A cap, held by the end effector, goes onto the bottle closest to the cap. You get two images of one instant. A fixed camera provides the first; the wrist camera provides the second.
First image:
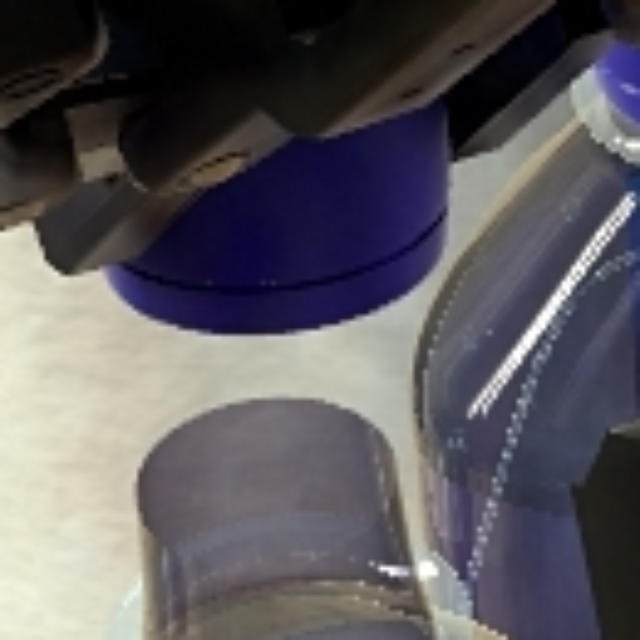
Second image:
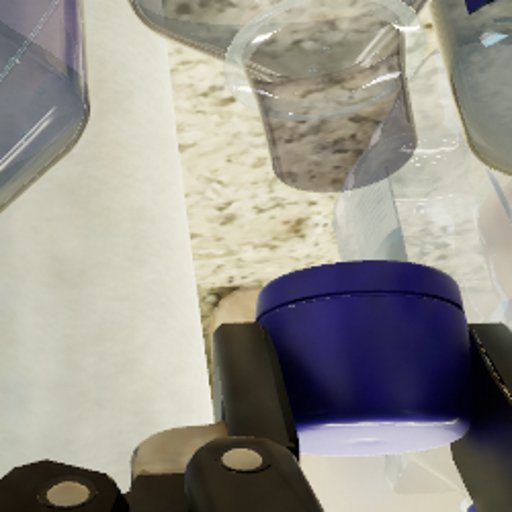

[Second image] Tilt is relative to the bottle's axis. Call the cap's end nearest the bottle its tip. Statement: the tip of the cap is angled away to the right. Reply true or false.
true
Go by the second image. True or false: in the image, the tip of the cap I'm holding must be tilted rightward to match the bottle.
False
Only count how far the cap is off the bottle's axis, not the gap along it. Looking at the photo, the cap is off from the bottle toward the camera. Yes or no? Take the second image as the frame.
Yes
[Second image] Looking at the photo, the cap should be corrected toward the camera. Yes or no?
No
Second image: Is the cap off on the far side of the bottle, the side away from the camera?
No
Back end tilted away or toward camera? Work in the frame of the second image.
away
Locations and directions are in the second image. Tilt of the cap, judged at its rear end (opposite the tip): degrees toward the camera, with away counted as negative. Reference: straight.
-8°
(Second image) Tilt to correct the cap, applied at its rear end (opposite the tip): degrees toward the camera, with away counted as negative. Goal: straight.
8°
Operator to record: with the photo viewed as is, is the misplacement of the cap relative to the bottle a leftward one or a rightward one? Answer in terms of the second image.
Leftward
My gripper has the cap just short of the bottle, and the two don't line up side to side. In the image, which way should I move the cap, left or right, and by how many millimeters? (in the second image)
Right, 2.2 mm
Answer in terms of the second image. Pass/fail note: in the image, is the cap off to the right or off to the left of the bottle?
Off to the left
